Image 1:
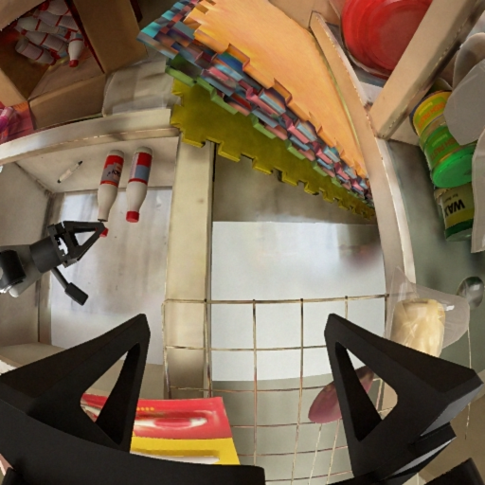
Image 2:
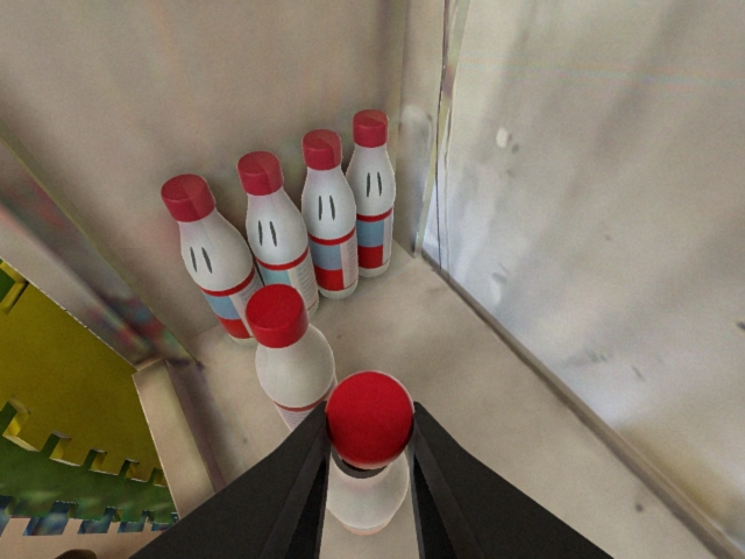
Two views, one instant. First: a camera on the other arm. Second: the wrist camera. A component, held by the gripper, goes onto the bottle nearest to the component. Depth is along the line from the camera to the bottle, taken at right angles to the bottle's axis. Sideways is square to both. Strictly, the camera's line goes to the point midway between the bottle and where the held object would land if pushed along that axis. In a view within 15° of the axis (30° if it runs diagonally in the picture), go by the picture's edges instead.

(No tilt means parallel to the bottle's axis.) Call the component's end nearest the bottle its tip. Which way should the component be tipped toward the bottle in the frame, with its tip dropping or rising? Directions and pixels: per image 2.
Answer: dropping

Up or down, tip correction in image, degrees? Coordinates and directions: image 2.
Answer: Down 6.9°

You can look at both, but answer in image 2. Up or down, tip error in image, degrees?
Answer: Up 6.9°

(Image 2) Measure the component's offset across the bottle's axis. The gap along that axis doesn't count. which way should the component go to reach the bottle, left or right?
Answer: left

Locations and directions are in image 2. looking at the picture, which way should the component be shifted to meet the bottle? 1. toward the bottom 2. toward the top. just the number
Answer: 1
